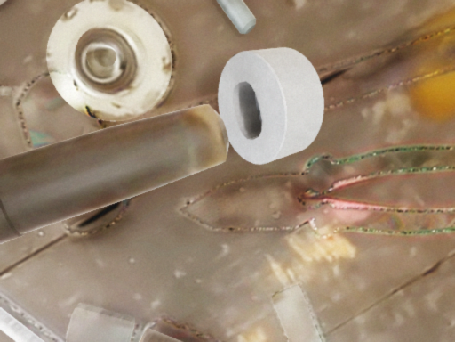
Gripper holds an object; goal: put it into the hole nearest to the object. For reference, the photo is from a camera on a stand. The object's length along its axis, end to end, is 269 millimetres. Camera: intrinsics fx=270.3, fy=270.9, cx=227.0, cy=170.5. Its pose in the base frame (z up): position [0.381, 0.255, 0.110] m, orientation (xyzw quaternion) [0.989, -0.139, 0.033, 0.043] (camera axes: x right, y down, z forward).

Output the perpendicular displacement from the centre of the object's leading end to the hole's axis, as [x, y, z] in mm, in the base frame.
[-1.4, 5.6, -2.9]

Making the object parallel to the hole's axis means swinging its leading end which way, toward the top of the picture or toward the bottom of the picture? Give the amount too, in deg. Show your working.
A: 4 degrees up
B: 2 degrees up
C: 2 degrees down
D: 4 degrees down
Leading end at (221, 132)
50 mm back along its center line: (68, 176)
If it were straight, that would be at (66, 172)
The difference has a component of 5.7 px toward the bottom of the picture
At about 3.63 px/mm, that's 5.7 / 3.63 = 1.6 mm
Its tail end leans asin(1.6 / 50) = 2° that way, so its leading end points toward the top of the picture
Answer: C

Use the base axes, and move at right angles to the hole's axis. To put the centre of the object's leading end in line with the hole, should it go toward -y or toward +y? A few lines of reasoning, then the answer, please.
Move toward the bottom of the picture ≈ -5.3 mm, along [-0.04, -1.00, -0.08]
Move further from the camera ≈ 3.7 mm, along [-0.43, 0.09, -0.90]
y: -5.3 × -1.0 + 3.7 × 0.09 = 5.6 mm
Answer: +y

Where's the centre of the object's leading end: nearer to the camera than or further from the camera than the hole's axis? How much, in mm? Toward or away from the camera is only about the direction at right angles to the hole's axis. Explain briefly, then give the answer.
Leading end at (221, 132), hole at (246, 111)
Gap along the axis ≈ 15.5 mm
Pushed straight in, it lands at (254, 123)
Its miss has a component of 5.6 px nearer to the camera
Scale that way ≈ 1.51 px/mm
Offset = 5.6 / 1.51 = 3.7 mm
Answer: 3.7 mm nearer

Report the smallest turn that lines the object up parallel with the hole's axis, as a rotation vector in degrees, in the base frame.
[-1, 4, -1]

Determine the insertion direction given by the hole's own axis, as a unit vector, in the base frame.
[0.90, 0.00, -0.43]

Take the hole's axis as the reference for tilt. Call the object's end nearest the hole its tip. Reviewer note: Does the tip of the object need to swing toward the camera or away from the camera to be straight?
The tip needs to swing 4° away from the camera.

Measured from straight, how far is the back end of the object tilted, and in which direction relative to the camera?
4°, away from the camera

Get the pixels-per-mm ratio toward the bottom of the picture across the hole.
2.6

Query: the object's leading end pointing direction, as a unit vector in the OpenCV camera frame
[0.86, -0.31, 0.40]

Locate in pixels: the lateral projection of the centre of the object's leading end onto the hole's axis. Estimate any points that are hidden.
(213, 119)
